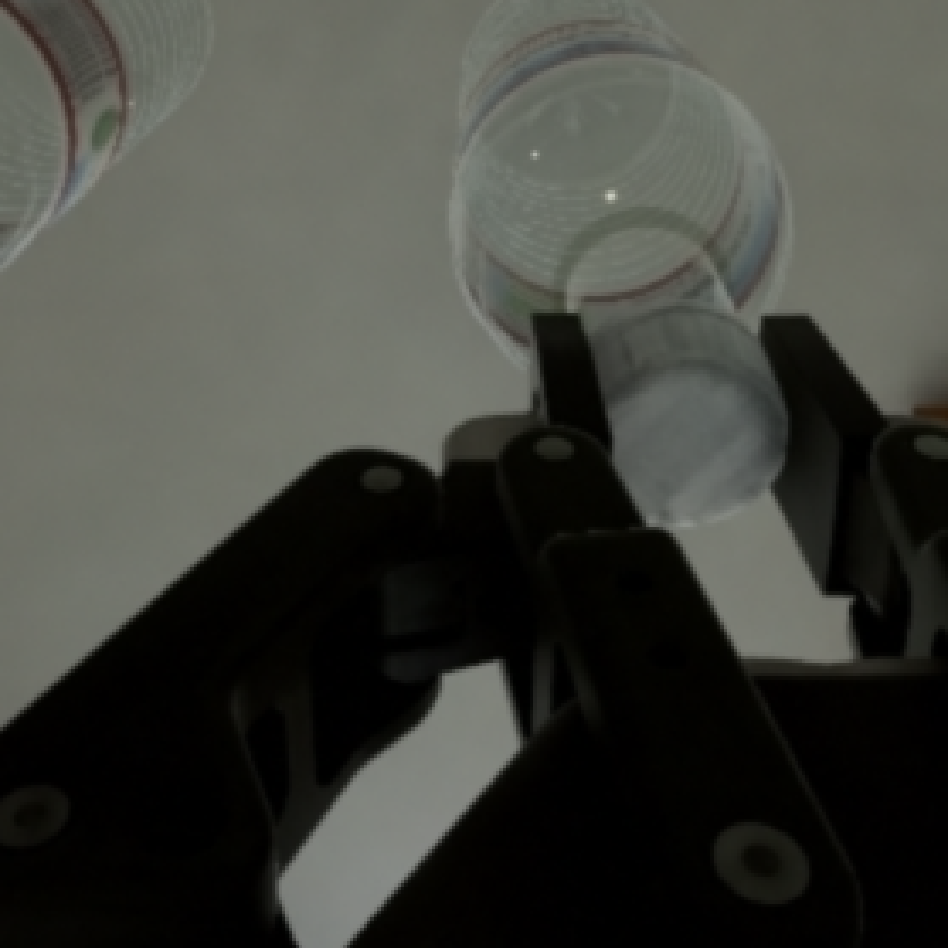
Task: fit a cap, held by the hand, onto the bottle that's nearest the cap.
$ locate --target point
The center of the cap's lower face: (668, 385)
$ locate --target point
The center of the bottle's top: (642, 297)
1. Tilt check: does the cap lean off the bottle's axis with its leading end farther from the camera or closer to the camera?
closer

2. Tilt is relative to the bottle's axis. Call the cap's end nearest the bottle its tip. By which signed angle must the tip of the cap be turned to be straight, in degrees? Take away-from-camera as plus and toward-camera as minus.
+8°

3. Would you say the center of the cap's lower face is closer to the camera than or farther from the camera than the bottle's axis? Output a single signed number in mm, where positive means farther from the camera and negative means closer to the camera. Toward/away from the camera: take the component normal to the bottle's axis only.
3.2

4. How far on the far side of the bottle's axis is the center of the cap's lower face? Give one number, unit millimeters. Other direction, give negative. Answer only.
3.2

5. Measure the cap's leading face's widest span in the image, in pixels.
200 px

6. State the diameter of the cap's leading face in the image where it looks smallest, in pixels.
164 px

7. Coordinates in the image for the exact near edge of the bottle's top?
(614, 215)

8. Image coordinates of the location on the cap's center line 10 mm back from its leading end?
(680, 427)

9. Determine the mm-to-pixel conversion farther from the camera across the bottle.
5.7

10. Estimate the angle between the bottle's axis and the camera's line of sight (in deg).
23°

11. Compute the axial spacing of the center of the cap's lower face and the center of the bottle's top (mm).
24.8 mm

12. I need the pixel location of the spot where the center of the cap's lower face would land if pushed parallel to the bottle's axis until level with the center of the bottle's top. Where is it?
(645, 316)

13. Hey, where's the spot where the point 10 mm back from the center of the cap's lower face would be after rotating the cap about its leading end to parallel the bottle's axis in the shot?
(680, 418)
